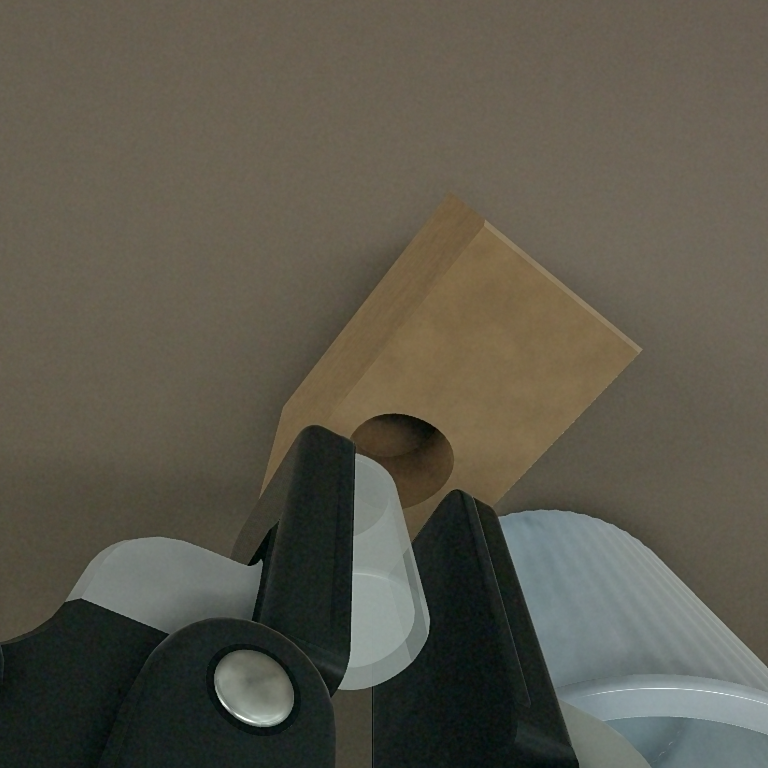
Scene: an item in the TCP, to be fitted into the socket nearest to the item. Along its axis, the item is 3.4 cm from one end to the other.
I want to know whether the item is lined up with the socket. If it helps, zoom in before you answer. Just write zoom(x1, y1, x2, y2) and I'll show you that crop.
zoom(160, 298, 630, 768)
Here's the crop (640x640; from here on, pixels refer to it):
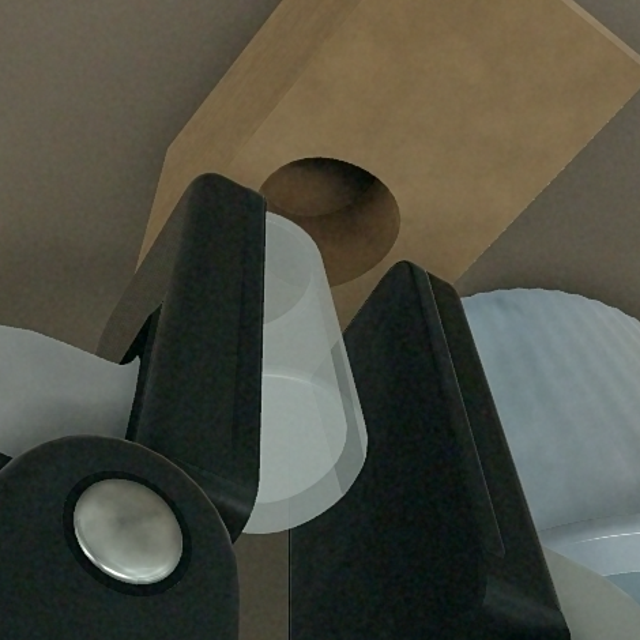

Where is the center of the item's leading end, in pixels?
[252, 273]

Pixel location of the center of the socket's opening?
[323, 224]

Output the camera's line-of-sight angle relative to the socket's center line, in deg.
30°

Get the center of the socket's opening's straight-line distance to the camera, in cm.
10.4 cm

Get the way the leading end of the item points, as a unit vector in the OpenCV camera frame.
[-0.10, -0.23, 0.97]

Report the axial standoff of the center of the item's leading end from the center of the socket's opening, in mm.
4.3 mm

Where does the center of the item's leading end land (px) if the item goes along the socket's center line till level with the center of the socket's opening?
[252, 253]

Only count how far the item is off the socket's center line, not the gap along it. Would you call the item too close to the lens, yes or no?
No

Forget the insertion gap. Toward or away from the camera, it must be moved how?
Toward the camera

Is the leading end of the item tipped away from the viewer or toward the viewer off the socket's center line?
Away

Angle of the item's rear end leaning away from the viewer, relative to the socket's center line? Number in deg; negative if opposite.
-9

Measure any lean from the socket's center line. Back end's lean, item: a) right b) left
a

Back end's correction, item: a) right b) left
b

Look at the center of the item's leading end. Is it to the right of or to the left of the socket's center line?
Left

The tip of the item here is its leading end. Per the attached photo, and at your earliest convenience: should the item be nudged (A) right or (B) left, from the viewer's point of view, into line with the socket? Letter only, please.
A
